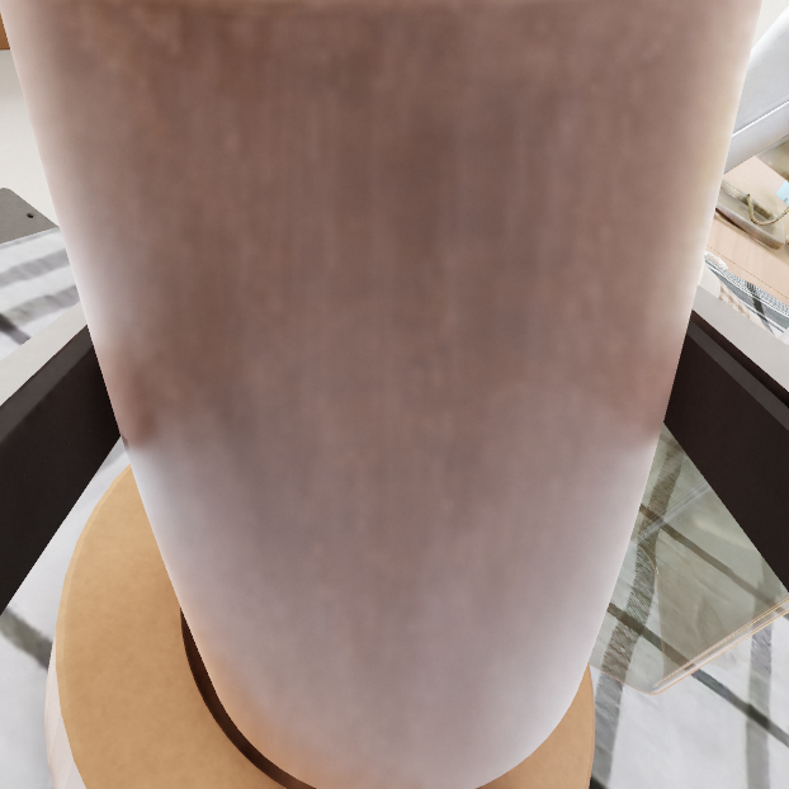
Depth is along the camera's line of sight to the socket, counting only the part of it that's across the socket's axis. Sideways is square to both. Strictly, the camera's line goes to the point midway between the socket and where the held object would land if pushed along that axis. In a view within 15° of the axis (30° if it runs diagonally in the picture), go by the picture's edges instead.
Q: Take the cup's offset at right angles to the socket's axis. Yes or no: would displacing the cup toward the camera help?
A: No

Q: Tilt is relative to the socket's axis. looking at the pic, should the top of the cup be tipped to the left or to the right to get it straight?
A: right
